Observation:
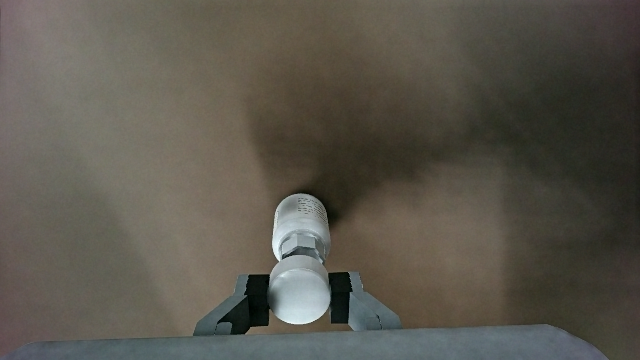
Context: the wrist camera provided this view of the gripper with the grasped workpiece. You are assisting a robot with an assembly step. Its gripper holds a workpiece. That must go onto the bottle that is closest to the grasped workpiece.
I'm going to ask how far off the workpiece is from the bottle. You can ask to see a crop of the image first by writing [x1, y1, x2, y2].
[260, 230, 360, 330]
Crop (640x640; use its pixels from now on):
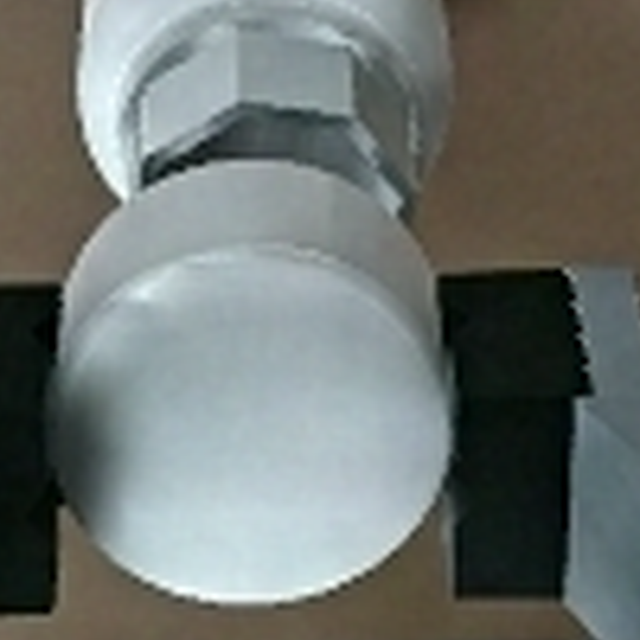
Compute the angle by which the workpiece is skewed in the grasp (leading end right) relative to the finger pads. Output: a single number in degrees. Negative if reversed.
0
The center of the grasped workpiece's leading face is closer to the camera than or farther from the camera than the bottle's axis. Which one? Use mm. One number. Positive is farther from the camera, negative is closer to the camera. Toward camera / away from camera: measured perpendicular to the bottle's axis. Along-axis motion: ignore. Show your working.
Leading end at [251, 328], bottle at [271, 225]
Gap along the axis ≈ 10.3 mm
Pushed straight on, it lands at [250, 246]
Its miss has a component of 20.1 px farther from the camera
Scale that way ≈ 10.11 px/mm
Offset = 20.1 / 10.11 = 2.0 mm
Answer: 2.0
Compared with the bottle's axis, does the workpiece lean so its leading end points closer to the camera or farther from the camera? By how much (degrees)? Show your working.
Leading end at [251, 328]
10 mm back along its center line: [251, 403]
If it were straight, that would be at [252, 417]
The difference has a component of 13.3 px closer to the camera
At about 10.77 px/mm, that's 13.3 / 10.77 = 1.2 mm
Its rear end leans asin(1.2 / 10) = 7° that way, so its leading end points farther from the camera
Answer: farther, 7°
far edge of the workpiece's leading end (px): [255, 493]
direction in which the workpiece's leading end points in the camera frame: [-0.05, -0.29, 0.96]
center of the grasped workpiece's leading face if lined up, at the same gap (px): [274, 307]
